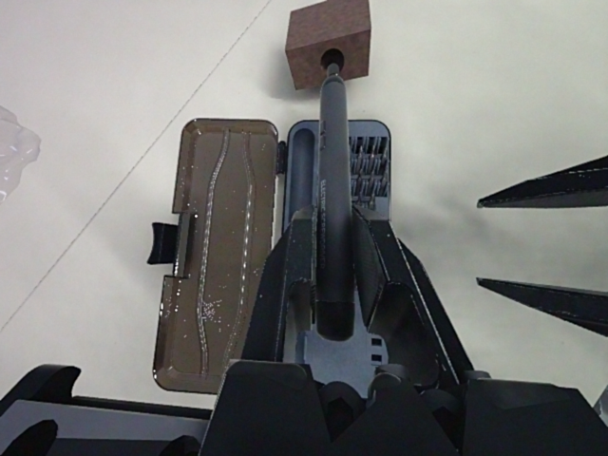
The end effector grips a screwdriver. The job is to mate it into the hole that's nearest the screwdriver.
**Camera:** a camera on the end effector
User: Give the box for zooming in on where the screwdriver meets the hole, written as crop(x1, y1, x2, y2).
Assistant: crop(240, 0, 420, 180)
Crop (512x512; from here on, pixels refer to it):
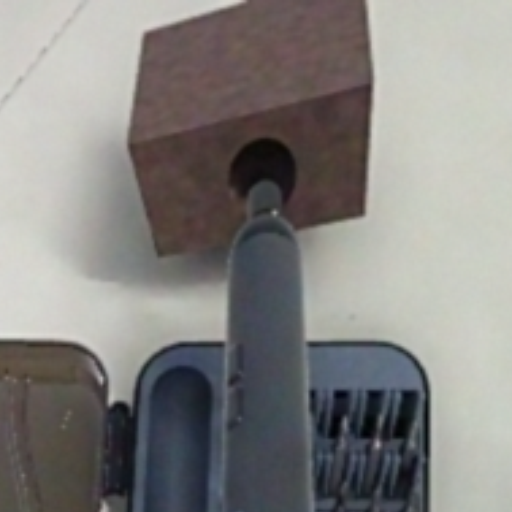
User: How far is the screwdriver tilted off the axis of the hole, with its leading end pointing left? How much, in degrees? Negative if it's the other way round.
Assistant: 0.9
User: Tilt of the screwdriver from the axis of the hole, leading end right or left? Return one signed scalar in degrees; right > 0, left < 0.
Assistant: -0.9
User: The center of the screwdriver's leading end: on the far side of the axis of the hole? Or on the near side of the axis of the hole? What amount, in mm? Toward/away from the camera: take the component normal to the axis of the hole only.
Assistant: Near side, 6.5 mm
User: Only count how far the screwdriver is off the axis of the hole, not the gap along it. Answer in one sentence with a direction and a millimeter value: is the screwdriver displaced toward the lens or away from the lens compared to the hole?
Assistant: It is displaced 6.5 mm toward the lens.
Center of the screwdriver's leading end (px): [264, 197]
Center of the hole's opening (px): [262, 179]
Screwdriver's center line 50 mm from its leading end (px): [265, 360]
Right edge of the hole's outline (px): [297, 176]
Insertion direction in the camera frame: [0.06, -0.94, 0.34]
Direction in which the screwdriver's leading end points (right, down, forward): [0.05, -0.94, 0.35]
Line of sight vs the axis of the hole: 30.0°
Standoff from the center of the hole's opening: 17.8 mm
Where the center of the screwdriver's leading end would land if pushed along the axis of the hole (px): [265, 149]
